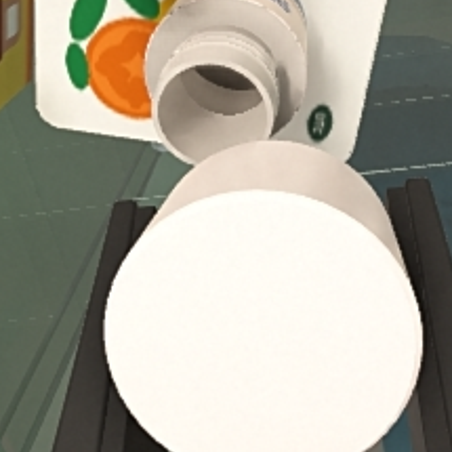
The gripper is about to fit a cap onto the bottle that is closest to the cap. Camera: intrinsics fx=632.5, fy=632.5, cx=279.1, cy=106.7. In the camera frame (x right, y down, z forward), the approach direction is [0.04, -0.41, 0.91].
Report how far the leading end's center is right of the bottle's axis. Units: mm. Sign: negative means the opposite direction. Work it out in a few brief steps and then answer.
Leading end at [274, 257], bottle at [212, 116]
Gap along the axis ≈ 35.6 mm
Pushed straight on, it lands at [281, 155]
Its miss has a component of 75.5 px right
Scale that way ≈ 4.65 px/mm
Offset = 75.5 / 4.65 = 16.2 mm
So: 16.2
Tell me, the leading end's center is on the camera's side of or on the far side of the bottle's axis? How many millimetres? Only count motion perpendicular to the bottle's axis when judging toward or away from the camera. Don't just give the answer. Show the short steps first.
Leading end at [274, 257], bottle at [212, 116]
Gap along the axis ≈ 35.6 mm
Pushed straight on, it lands at [281, 155]
Its miss has a component of 26.0 px away from the camera
Scale that way ≈ 4.14 px/mm
Offset = 26.0 / 4.14 = 6.3 mm
So: Far side, 6.3 mm
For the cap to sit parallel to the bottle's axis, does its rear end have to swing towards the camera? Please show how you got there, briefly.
Leading end at [274, 257]
20 mm back along its center line: [264, 319]
If it were straight, that would be at [267, 348]
The difference has a component of 25.3 px towards the camera
At about 5.63 px/mm, that's 25.3 / 5.63 = 4.5 mm
Its rear end leans asin(4.5 / 20) = 13° that way, so its leading end points away from the camera
So: No
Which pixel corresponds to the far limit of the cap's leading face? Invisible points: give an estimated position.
[250, 364]
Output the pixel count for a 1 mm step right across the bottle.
4.7
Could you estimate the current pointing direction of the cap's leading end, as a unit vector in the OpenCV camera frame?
[0.05, -0.19, 0.98]
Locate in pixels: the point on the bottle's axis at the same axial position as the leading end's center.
[182, 209]
